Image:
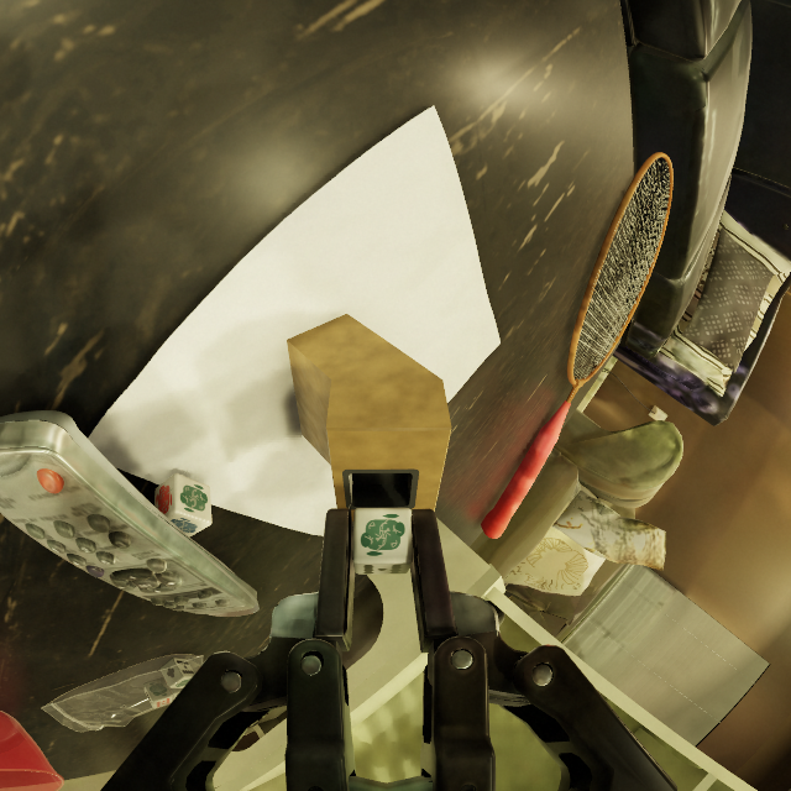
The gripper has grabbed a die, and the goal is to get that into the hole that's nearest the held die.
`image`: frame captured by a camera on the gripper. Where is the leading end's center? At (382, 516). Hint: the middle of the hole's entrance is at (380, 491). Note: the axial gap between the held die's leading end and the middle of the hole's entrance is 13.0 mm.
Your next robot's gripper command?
Swing the die's tail end 11° to the near side, pivoting on its leading end. Move the die 6.0 mm to the far side. Then push it straight in.

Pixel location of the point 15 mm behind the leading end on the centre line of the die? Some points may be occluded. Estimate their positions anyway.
(383, 565)

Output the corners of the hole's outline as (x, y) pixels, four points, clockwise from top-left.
(348, 473), (413, 472), (409, 506), (351, 506)

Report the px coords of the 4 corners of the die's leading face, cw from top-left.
(353, 506), (412, 506), (407, 524), (355, 524)

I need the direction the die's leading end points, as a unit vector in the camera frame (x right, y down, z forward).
[-0.03, -0.81, 0.59]

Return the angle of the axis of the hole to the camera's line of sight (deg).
56°

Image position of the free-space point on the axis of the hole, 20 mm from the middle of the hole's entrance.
(381, 546)

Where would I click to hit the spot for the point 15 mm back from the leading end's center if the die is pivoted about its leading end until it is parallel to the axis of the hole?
(383, 562)

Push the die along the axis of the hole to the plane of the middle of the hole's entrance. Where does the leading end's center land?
(381, 480)
